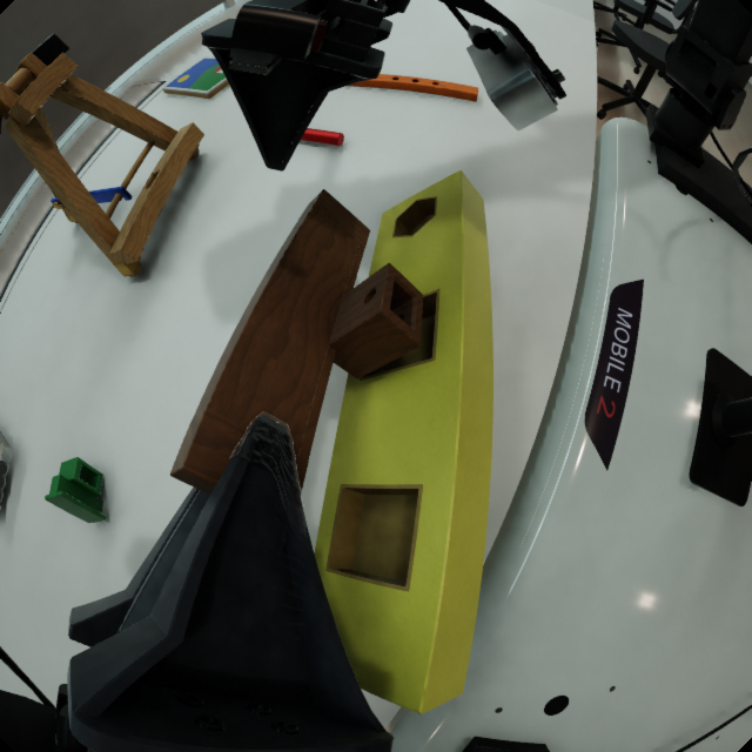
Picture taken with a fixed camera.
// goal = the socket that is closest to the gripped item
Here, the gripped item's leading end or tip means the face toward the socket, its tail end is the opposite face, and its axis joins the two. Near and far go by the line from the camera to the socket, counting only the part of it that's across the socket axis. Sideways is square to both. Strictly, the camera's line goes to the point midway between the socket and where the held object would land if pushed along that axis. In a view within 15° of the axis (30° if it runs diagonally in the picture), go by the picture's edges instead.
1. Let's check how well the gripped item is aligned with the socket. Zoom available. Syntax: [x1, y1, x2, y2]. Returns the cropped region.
[240, 210, 450, 420]
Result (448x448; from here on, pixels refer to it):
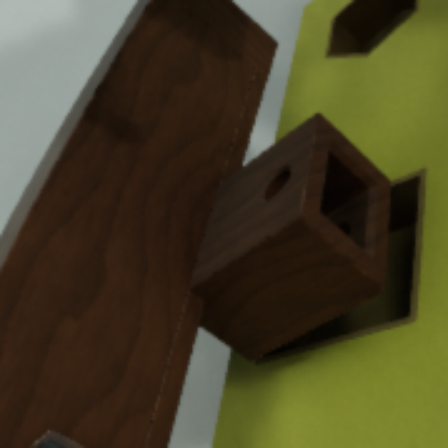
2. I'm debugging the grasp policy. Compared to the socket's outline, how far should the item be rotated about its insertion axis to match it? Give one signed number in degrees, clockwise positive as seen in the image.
9°
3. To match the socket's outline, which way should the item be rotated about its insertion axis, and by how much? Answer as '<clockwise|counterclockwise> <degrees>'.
clockwise 9
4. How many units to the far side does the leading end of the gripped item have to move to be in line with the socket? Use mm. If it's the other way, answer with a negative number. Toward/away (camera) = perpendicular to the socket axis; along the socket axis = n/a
+3.9
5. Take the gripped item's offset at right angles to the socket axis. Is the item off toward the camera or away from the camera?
toward the camera
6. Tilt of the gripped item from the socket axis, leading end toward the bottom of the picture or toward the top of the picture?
Down
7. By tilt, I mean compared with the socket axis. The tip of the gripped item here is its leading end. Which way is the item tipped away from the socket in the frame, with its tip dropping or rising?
dropping
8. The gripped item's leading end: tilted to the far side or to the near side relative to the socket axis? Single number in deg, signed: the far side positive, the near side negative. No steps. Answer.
-8
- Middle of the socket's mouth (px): [339, 267]
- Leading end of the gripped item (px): [321, 271]
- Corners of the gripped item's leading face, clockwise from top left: [272, 255], [392, 181], [386, 291], [250, 363]
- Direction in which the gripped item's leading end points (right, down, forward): [0.70, 0.51, 0.51]
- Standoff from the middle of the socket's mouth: 5.8 mm
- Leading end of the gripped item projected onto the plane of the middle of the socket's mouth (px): [341, 286]
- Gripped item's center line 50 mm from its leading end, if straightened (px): [106, 112]
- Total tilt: 9 degrees
